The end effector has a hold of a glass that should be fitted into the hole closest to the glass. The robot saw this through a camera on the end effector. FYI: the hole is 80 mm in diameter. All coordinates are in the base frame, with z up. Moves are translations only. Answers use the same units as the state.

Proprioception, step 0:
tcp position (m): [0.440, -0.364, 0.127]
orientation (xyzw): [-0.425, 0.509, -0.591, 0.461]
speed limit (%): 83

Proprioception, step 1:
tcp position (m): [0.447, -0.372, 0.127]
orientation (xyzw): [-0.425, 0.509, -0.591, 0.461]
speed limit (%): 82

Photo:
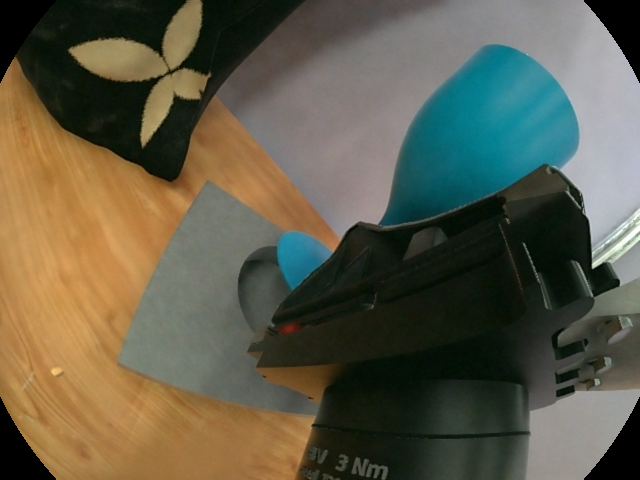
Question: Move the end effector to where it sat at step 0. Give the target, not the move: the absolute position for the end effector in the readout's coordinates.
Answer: [0.440, -0.364, 0.127]

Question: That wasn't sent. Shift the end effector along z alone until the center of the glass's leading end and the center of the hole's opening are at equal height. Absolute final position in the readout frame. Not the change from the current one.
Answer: [0.447, -0.372, 0.100]
